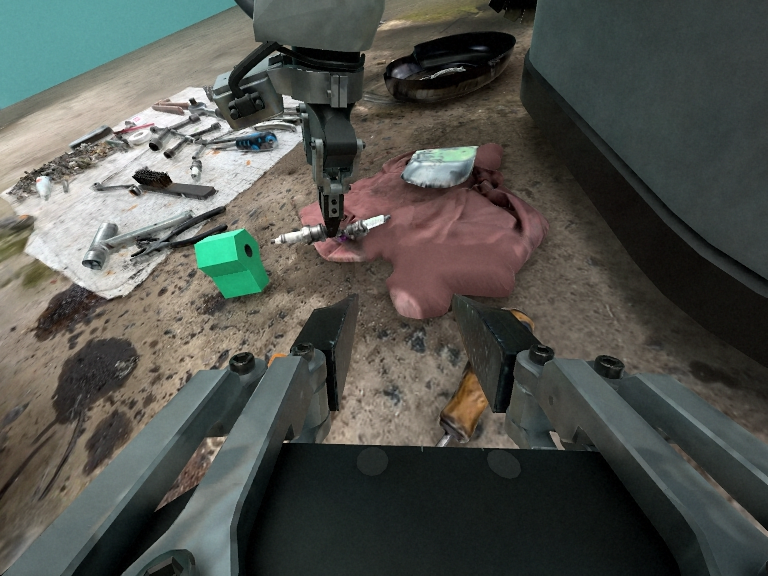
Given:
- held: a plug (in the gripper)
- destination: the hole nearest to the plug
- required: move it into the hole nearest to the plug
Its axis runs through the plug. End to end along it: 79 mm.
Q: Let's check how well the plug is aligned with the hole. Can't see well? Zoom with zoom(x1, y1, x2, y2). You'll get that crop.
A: zoom(200, 210, 320, 330)
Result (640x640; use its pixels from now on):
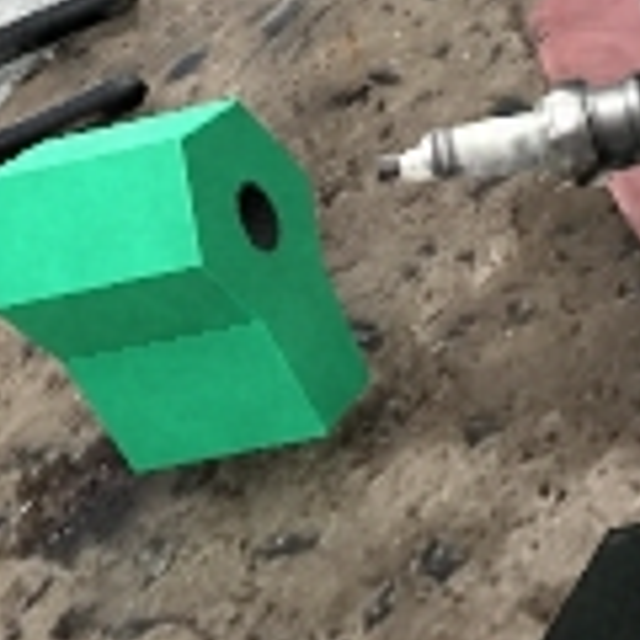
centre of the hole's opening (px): (258, 216)
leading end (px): (380, 171)
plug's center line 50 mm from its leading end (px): (613, 122)
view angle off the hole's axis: 59 deg
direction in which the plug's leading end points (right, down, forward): [-0.97, 0.22, -0.06]
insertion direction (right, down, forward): [-0.98, 0.18, 0.13]
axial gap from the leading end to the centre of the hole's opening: 33 mm
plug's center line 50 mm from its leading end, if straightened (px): (603, 122)
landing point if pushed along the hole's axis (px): (236, 202)

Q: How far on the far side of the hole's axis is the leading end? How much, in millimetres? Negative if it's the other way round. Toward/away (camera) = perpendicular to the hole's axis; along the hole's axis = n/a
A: -6

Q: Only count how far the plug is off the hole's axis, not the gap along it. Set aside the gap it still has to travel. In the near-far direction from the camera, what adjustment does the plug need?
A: Move it farther from the camera.

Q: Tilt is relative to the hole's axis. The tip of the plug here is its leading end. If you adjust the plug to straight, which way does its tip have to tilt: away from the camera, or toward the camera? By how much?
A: Away from the camera, 11 degrees
